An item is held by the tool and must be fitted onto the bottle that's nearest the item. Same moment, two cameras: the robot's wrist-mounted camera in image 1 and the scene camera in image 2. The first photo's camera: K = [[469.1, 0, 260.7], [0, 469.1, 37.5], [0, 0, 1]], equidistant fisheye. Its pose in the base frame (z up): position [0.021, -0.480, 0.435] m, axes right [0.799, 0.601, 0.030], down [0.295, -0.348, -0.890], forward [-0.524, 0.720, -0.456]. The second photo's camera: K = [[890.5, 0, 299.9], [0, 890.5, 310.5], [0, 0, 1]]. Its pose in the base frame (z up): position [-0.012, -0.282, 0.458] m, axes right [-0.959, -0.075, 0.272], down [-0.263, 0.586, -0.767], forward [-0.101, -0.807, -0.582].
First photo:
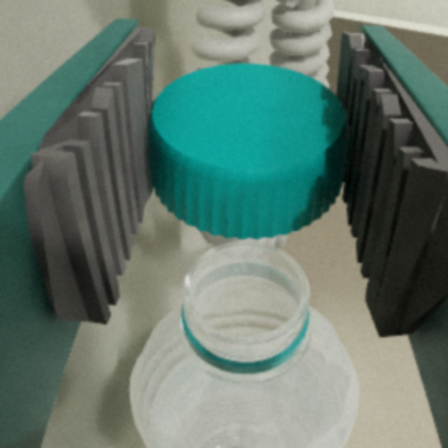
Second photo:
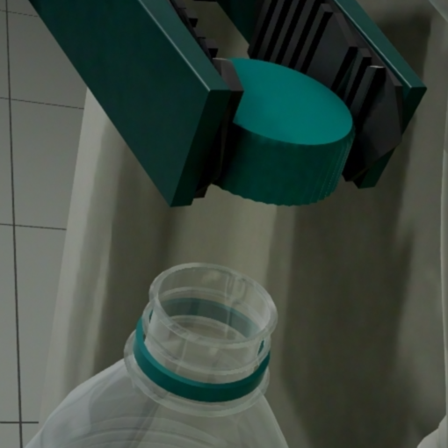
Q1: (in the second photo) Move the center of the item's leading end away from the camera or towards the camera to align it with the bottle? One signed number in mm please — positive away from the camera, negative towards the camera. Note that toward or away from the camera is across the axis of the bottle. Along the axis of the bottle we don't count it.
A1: 0

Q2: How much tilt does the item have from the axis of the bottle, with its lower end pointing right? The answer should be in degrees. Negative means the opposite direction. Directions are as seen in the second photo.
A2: -1

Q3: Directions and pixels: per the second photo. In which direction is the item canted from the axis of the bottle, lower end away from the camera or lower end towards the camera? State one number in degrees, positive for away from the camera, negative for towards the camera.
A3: 3

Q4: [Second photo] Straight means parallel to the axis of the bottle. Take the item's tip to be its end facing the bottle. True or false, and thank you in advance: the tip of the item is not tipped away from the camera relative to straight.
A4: False
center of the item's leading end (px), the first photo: (247, 167)
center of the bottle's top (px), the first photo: (245, 286)
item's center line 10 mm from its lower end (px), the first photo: (248, 118)
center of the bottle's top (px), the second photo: (215, 300)
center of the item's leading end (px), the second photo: (258, 155)
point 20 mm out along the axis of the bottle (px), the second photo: (237, 222)
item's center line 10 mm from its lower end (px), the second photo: (272, 108)
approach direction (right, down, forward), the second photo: [-0.27, 0.77, 0.58]
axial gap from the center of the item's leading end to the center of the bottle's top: 36 mm
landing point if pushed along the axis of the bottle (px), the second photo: (216, 302)
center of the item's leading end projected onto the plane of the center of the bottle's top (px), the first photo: (245, 284)
